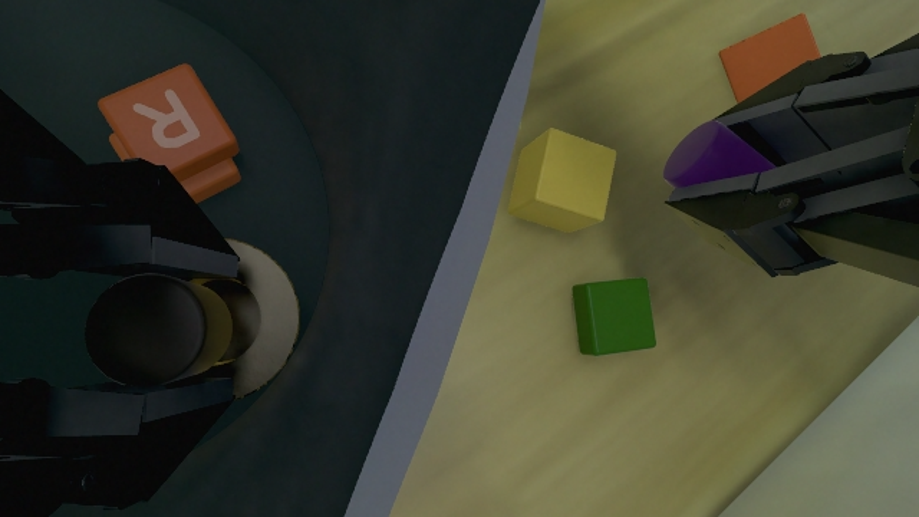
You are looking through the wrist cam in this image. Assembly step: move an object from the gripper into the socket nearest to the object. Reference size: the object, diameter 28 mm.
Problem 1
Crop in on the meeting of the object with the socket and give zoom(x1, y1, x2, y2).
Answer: zoom(30, 190, 310, 470)
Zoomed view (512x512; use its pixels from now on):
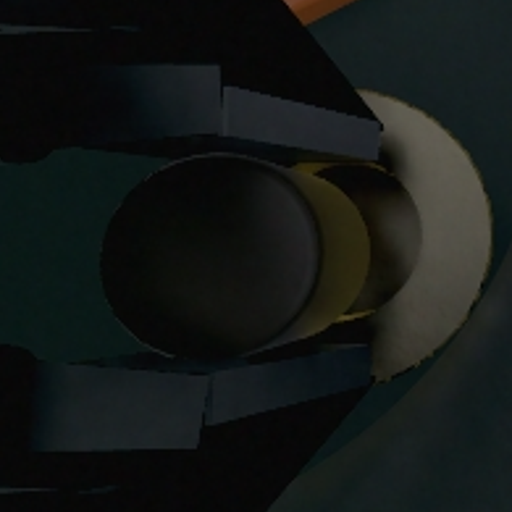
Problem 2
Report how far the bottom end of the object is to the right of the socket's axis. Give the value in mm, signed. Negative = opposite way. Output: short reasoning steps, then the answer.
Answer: Leading end at (282, 255), socket at (334, 238)
Gap along the axis ≈ 8.2 mm
Pushed straight in, it lands at (291, 255)
Its miss has a component of 42.8 px left
Scale that way ≈ 6.26 px/mm
Offset = 42.8 / 6.26 = 6.8 mm
Answer: -6.8
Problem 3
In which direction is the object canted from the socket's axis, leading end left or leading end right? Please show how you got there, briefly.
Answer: Leading end at (282, 255)
30 mm back along its center line: (220, 256)
If it were straight, that would be at (241, 257)
The difference has a component of 21.0 px left
At about 8.09 px/mm, that's 21.0 / 8.09 = 2.6 mm
Its rear end leans asin(2.6 / 30) = 5° that way, so its leading end points right
Answer: Right
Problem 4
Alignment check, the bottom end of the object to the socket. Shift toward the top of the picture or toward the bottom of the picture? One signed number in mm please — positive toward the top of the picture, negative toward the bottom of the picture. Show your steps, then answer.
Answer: Leading end at (282, 255), socket at (334, 238)
Gap along the axis ≈ 8.2 mm
Pushed straight in, it lands at (291, 255)
Its miss has a component of 17.4 px toward the bottom of the picture
Scale that way ≈ 5.81 px/mm
Offset = 17.4 / 5.81 = 3.0 mm
Answer: 3.0
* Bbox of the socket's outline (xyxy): [244, 156, 421, 321]
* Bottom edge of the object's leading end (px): (277, 341)
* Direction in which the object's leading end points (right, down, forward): [-0.19, 0.12, 0.97]
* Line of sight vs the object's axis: 15 degrees
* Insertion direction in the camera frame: [-0.28, 0.11, 0.95]
